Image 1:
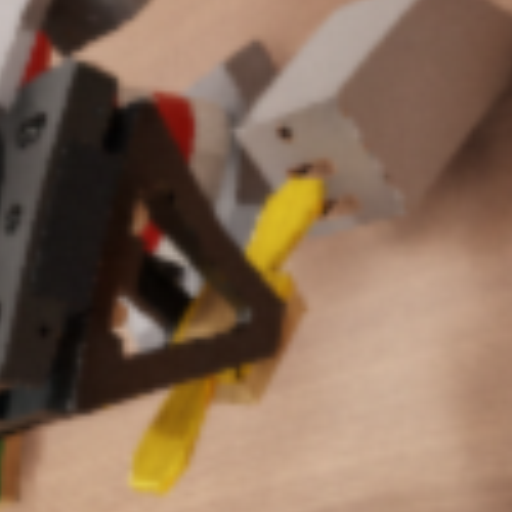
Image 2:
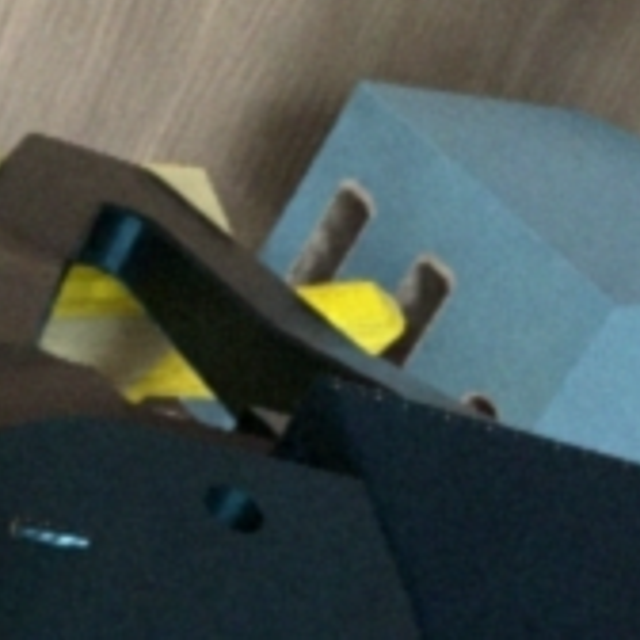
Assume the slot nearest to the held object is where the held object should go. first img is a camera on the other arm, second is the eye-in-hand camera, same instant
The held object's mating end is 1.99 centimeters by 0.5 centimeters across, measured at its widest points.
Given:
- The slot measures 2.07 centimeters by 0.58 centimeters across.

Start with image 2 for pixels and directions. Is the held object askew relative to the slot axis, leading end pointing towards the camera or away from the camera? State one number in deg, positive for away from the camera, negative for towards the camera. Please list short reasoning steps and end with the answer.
If it were straight, the held object would be seen about 37° from end-on
It's seen about 42° from end-on
Its rear end leans 42 - 37 = 5° away from the camera, so its leading end points towards the camera
Answer: -5
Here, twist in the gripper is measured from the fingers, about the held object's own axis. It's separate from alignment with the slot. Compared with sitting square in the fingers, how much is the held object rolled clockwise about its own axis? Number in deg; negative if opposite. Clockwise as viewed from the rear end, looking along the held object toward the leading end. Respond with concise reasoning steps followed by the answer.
Across its leading end, its midline runs from (360, 321) to (377, 357)
Square in the fingers, that would run from (356, 325) to (381, 352)
So it's rolled about 18° clockwise
Answer: +18
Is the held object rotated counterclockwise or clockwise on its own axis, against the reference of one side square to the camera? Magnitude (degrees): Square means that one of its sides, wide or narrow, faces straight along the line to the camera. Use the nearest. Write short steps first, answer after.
Across its leading end, its midline runs from (360, 321) to (377, 357)
Square to the camera, that would run from (368, 318) to (369, 360)
So it's rolled about 30° counterclockwise
Answer: 30° counterclockwise
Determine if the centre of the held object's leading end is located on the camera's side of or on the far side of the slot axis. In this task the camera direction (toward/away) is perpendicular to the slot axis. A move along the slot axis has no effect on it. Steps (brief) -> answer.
Image 2: leading end at (369, 339), slot at (394, 339)
Image 1: leading end at (309, 182), slot at (310, 171)
Let g be the gap along the axis, d the offset away from image 2's camera, and s the offset downward in image 2
s ≈ -0.2 mm
In image 2 it looks 3.0 mm out along the axis: 0.59 g + 0.81 d = 3.0
In image 1 it looks 2.2 mm out along the axis: 0.86 g - 0.17 d - 0.48 s = 2.2
Solving: g = 2.8 mm, d = 1.7 mm
Answer: Far side
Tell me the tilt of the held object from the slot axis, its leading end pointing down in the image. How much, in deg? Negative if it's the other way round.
+1
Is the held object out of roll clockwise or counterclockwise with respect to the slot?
Clockwise
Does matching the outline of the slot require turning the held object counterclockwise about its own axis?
Yes
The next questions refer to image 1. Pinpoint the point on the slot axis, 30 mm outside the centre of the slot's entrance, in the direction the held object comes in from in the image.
(252, 254)
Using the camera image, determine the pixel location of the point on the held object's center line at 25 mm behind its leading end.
(266, 254)
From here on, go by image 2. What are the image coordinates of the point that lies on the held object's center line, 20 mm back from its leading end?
(248, 344)
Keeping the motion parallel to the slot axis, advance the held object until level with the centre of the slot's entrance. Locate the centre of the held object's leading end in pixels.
(383, 338)
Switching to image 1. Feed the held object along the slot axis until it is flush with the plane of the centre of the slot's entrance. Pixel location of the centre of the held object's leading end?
(315, 174)
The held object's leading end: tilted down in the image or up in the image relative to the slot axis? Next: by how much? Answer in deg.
4° up
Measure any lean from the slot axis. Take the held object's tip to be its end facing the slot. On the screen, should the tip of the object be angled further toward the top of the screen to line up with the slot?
No
